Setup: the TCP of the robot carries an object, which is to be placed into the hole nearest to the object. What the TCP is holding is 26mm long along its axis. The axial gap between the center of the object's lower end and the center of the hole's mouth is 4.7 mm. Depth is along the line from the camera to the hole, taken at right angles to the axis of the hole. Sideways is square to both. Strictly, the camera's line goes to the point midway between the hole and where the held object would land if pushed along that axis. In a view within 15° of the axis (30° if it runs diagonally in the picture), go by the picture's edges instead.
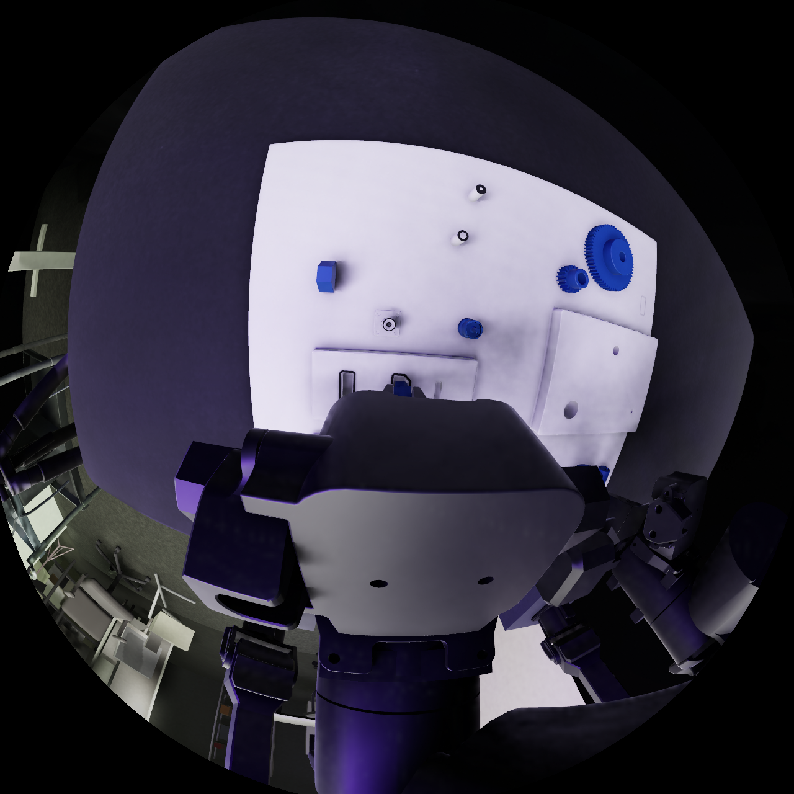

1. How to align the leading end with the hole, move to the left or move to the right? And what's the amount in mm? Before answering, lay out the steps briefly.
Leading end at (401, 391), hole at (400, 389)
Gap along the axis ≈ 4.7 mm
Pushed straight in, it lands at (400, 389)
Its miss has a component of 0.3 px to the right
Scale that way ≈ 1.44 px/mm
Offset = 0.3 / 1.44 = 0.2 mm
Answer: left, 0.2 mm
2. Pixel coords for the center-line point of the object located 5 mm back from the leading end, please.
(401, 395)
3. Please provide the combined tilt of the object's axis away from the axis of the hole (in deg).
19°
